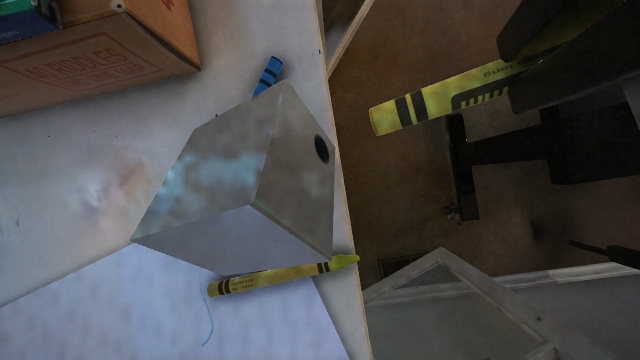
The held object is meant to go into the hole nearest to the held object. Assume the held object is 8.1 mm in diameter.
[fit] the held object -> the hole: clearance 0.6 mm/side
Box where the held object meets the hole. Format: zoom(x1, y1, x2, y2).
zoom(230, 20, 520, 310)
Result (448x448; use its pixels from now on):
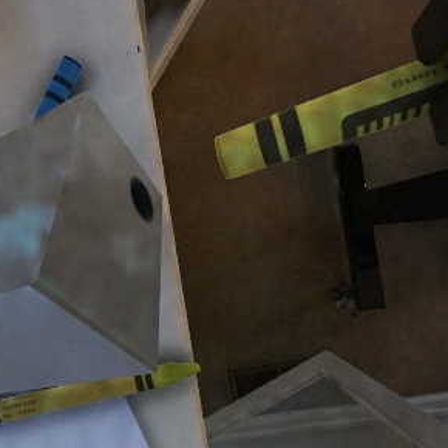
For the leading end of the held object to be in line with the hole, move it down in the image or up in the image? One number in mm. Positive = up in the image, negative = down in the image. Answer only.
-2
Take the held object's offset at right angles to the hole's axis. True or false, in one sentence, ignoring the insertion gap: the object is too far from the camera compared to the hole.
False, it is not too far from the camera.
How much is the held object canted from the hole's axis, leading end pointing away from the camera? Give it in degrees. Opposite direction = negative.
0
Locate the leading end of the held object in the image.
[221, 158]
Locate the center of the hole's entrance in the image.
[142, 199]
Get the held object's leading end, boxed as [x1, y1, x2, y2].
[213, 137, 228, 180]
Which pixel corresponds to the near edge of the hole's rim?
[134, 202]
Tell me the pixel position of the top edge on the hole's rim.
[134, 179]
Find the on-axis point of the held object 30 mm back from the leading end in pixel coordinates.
[415, 90]
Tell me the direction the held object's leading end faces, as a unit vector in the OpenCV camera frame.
[-0.88, 0.24, 0.42]
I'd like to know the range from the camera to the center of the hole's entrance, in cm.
7.9 cm
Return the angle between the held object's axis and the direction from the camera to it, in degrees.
81°
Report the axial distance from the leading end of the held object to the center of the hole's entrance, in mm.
19 mm
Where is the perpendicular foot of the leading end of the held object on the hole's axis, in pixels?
[227, 168]
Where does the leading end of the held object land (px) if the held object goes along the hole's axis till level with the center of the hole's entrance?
[132, 192]
